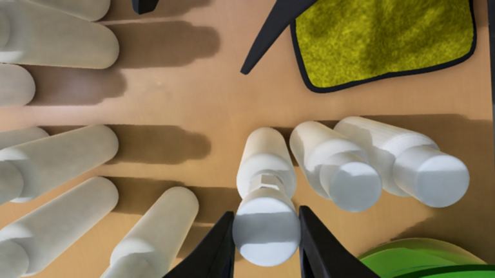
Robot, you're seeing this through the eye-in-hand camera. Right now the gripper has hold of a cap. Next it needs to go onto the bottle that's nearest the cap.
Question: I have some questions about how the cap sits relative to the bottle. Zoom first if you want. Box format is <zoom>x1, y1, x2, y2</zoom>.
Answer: <zoom>210, 130, 350, 270</zoom>
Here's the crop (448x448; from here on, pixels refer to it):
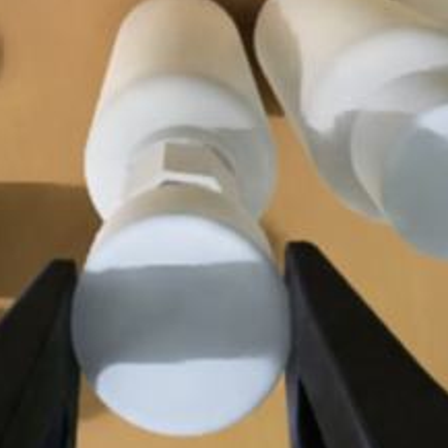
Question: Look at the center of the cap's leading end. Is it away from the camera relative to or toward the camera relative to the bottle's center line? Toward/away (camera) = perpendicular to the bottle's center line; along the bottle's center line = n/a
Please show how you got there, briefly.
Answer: Leading end at (181, 277), bottle at (181, 229)
Gap along the axis ≈ 22.8 mm
Pushed straight on, it lands at (180, 211)
Its miss has a component of 18.1 px toward the camera
Scale that way ≈ 5.96 px/mm
Offset = 18.1 / 5.96 = 3.0 mm
Answer: toward
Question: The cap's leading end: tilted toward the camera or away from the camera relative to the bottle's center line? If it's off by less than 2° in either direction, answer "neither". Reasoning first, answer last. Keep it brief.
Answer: If it were straight, the cap would be seen about 26° from end-on
It's seen about 13° from end-on
Its tail end leans 26 - 13 = 13° toward the camera, so its leading end points away from the camera
Answer: away
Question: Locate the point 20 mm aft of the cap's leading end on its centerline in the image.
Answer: (181, 319)
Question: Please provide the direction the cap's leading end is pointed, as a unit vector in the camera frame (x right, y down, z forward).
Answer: [0.07, 0.03, 1.00]
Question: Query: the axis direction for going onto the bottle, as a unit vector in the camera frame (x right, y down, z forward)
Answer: [0.06, -0.20, 0.98]
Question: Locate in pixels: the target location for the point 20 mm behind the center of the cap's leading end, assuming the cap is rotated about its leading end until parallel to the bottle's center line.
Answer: (182, 358)
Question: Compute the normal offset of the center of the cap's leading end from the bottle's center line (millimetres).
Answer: 3.0 mm
